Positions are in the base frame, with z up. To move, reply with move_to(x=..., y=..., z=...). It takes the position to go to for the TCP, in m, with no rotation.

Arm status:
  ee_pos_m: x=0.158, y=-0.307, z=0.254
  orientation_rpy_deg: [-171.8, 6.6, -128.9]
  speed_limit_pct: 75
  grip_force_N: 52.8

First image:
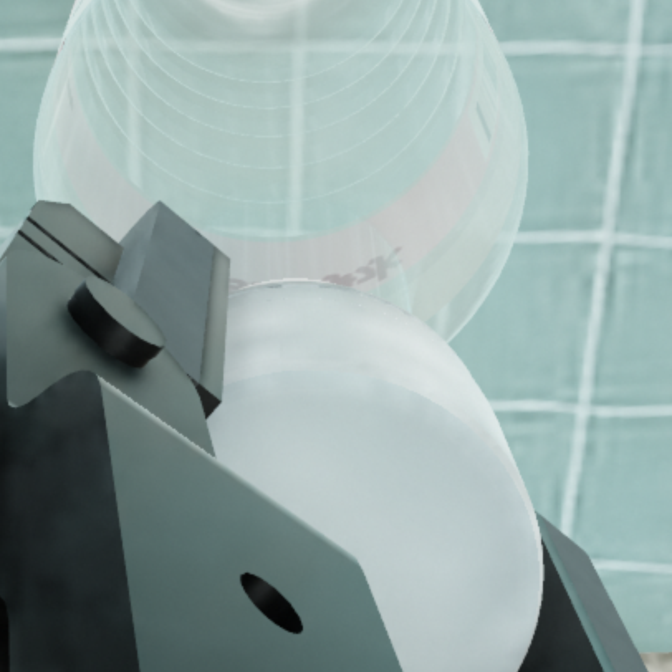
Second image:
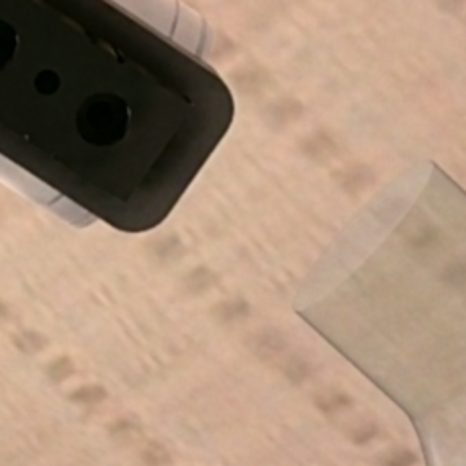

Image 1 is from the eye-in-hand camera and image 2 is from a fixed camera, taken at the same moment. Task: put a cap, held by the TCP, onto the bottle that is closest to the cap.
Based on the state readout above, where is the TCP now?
x=0.158, y=-0.307, z=0.254

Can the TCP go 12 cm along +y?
move_to(x=0.158, y=-0.187, z=0.254)

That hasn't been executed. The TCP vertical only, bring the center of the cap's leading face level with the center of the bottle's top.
move_to(x=0.158, y=-0.307, z=0.223)
